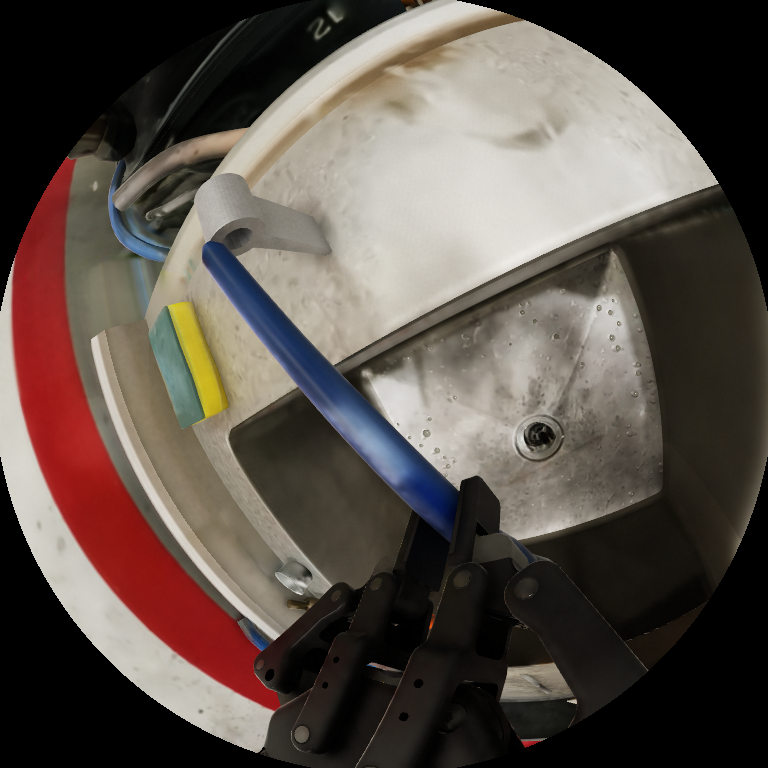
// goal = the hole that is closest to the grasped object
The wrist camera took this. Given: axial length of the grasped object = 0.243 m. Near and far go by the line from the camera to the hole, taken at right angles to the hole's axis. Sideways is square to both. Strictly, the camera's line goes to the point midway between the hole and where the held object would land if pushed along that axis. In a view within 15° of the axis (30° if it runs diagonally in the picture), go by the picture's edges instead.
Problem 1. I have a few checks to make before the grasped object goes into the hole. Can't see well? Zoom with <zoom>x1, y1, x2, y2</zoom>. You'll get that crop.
<zoom>90, 190, 250, 350</zoom>
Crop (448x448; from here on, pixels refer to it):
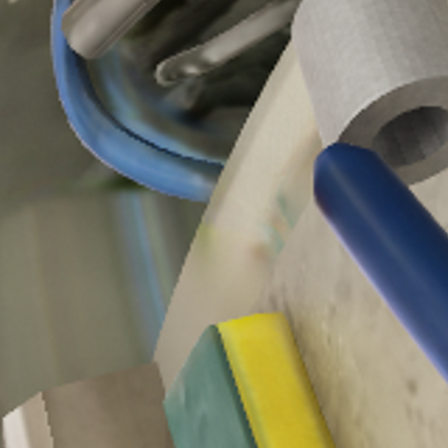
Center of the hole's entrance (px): (413, 137)
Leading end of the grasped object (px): (330, 158)
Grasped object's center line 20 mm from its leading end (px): (413, 263)
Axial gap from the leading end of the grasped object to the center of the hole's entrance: 2.4 mm
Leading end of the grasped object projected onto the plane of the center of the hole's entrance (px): (326, 144)
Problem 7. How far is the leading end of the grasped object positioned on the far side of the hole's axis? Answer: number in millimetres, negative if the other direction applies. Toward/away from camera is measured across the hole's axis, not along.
-6.8
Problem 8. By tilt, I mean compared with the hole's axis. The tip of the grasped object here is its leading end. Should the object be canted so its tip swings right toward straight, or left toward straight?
Right
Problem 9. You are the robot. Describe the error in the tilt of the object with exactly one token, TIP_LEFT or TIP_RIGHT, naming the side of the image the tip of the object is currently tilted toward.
TIP_LEFT
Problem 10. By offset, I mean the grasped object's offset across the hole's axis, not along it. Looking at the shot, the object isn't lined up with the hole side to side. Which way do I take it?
Right
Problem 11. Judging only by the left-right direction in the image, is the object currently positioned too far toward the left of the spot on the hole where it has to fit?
Yes
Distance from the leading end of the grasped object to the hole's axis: 12.9 mm
